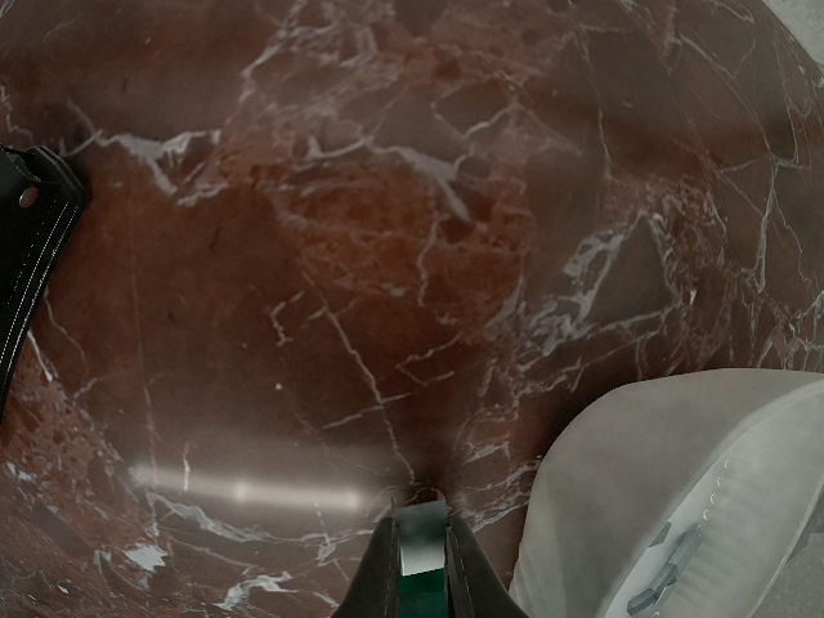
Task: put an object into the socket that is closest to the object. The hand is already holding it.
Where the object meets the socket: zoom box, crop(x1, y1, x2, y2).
crop(370, 468, 520, 618)
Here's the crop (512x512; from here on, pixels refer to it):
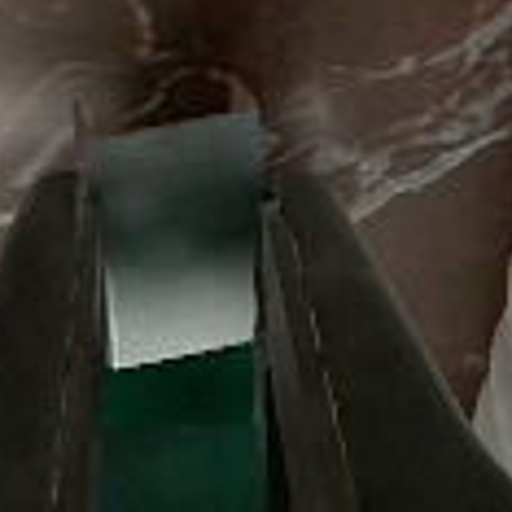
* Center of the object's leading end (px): [178, 331]
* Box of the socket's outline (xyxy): [83, 358, 262, 424]
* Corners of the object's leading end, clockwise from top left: [92, 324], [242, 293], [266, 336], [109, 370]
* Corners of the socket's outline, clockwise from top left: [88, 358], [257, 359], [262, 424], [83, 423]
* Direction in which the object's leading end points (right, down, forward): [0.05, 1.00, 0.07]
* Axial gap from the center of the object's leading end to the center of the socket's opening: 10 mm
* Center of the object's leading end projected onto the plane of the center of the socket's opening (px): [176, 405]

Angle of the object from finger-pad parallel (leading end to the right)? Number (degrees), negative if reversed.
2

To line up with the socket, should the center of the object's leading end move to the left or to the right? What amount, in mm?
0 mm

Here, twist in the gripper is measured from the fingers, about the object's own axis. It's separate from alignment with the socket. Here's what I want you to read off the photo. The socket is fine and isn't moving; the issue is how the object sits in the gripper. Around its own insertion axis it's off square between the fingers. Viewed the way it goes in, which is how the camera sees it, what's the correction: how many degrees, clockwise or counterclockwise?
13 degrees clockwise

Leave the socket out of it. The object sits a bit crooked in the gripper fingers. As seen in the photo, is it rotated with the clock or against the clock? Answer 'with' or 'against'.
against

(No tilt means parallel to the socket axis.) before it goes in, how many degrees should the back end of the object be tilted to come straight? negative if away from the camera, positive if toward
+4°

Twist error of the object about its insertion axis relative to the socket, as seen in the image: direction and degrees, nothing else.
counterclockwise 15°

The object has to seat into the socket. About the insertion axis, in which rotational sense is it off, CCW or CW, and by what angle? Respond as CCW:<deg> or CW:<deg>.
CCW:15

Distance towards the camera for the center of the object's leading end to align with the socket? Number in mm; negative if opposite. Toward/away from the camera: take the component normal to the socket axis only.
-2

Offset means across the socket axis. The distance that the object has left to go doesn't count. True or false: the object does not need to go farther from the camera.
False

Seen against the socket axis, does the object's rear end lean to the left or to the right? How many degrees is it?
4° left

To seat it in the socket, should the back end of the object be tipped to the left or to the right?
right
